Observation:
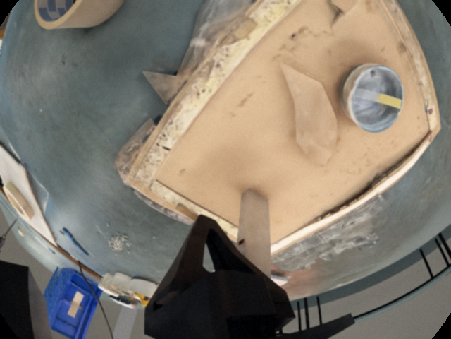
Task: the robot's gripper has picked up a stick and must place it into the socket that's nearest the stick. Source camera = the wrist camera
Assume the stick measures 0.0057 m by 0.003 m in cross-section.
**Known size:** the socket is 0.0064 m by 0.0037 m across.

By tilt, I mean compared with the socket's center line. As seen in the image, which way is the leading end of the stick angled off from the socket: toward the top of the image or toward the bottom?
bottom
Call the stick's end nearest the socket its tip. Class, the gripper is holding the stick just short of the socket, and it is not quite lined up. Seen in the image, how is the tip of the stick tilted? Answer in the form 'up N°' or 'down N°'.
down 5°
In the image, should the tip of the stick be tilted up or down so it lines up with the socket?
up
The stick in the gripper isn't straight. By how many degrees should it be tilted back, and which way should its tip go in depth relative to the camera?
5°, tip away from the camera
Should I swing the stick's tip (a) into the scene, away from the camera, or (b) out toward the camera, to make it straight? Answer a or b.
a
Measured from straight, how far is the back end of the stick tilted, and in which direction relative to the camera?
5°, away from the camera
